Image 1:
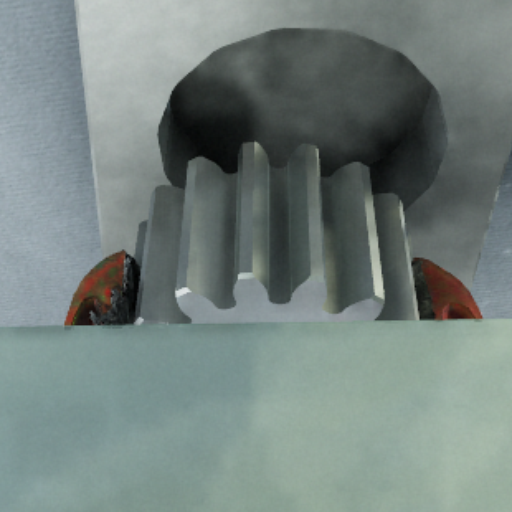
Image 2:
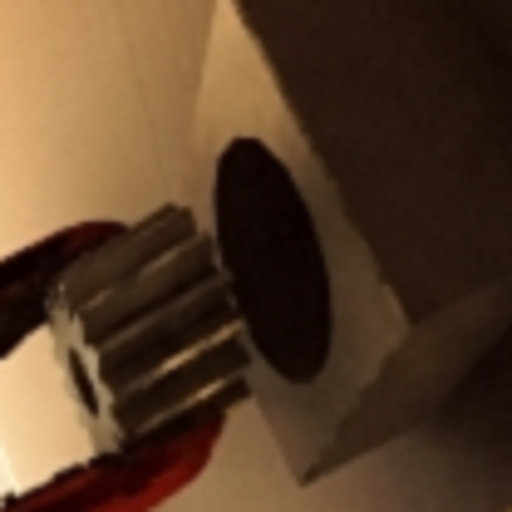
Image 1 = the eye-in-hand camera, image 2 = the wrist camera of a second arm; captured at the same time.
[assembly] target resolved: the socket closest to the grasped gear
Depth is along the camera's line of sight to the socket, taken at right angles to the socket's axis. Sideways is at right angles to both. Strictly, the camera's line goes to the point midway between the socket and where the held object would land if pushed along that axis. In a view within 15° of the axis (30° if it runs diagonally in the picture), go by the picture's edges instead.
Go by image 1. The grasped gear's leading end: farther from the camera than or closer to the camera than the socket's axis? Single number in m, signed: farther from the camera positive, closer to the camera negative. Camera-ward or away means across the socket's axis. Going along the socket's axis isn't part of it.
+0.0118

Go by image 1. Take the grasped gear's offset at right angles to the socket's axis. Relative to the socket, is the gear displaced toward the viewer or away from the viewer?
Away from the viewer

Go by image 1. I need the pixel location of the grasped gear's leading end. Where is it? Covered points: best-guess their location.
[272, 238]

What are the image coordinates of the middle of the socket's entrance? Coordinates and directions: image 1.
[301, 146]

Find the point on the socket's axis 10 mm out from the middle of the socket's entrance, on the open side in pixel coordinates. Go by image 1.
[303, 191]

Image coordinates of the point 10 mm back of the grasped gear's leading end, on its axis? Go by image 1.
[273, 287]

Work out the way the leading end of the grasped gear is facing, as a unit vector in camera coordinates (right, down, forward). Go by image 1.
[0.05, -0.66, 0.75]

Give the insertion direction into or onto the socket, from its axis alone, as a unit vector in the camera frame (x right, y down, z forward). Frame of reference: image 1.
[0.05, -0.66, 0.75]

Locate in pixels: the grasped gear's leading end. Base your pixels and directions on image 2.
[205, 311]

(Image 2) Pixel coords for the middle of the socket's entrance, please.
[269, 268]

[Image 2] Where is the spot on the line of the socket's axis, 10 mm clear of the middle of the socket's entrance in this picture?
[215, 300]

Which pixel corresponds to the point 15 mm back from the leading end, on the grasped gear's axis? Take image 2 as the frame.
[132, 354]

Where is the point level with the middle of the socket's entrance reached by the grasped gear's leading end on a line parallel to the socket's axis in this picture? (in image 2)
[247, 286]

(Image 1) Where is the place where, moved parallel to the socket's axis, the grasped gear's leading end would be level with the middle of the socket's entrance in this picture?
[272, 201]
